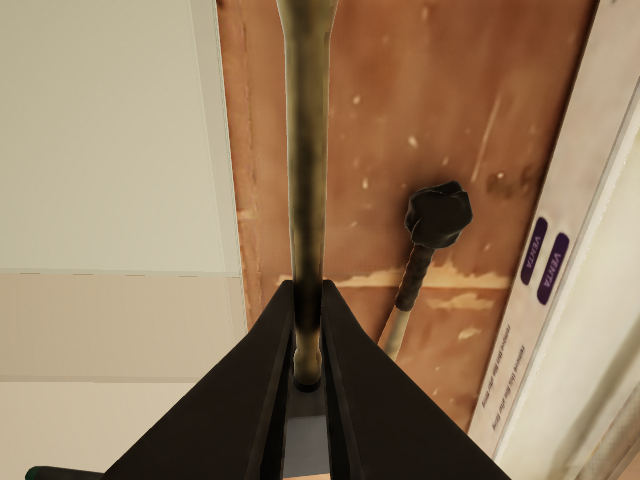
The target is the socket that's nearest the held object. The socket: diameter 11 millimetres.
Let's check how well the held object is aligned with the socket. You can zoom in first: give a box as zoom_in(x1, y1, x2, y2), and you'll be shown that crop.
zoom_in(230, 270, 360, 400)
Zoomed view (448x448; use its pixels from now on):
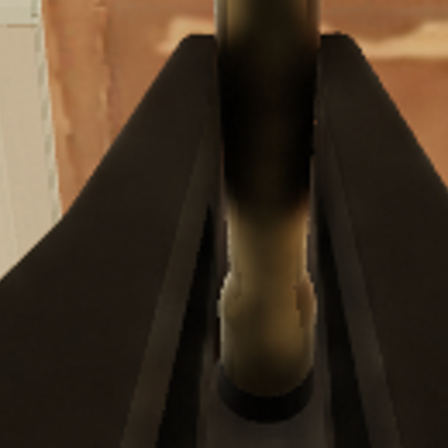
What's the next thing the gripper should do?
Swing the held object's back end 6° to the right and 4° further from the camera, pivoting on its leading end. Then slide it straight in.
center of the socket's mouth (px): [264, 378]
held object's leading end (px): [267, 359]
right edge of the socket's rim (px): [314, 387]
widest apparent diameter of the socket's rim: 101 px
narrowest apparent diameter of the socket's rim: 86 px
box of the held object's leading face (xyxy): [221, 320, 313, 400]
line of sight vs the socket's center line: 38°
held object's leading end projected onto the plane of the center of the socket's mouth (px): [265, 375]
